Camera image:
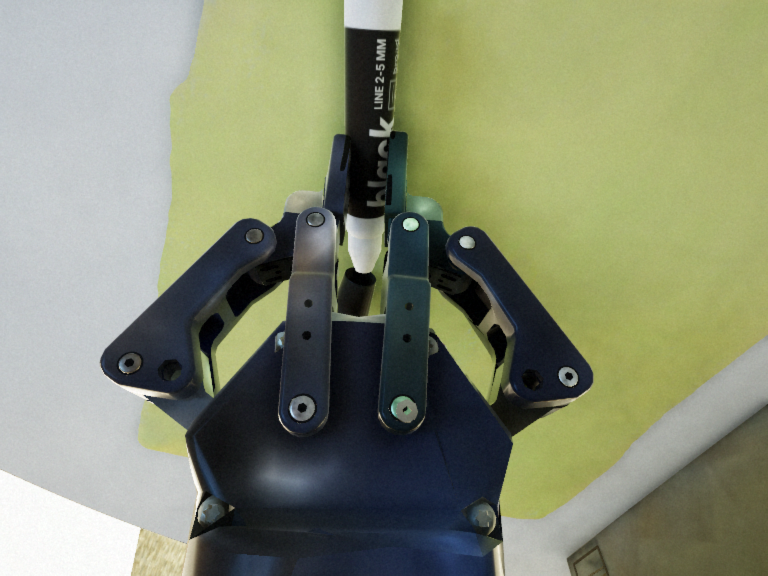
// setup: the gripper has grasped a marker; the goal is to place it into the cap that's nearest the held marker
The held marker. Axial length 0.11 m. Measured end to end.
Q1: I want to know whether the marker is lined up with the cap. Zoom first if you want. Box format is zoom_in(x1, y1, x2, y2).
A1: zoom_in(310, 160, 480, 330)
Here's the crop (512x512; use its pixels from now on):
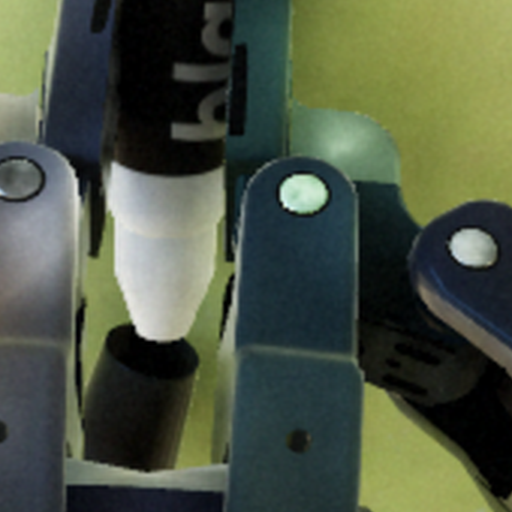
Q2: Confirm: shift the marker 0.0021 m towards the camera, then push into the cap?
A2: Not yet. That move goes the wrong way. Swing the marker's back end 12.7° right and 2.6° away from the camera, pivoting on its leading end. Move the marker 0.0021 m away from the camera. Then slide it straight in.
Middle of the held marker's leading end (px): [162, 326]
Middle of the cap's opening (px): [152, 351]
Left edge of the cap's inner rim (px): [105, 337]
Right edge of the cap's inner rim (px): [198, 366]
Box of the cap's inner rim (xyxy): [105, 324, 197, 380]
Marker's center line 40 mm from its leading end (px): [171, 68]
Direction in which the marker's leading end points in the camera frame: [-0.06, 0.82, 0.57]
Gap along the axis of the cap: 0.0060 m
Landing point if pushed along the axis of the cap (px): [152, 359]
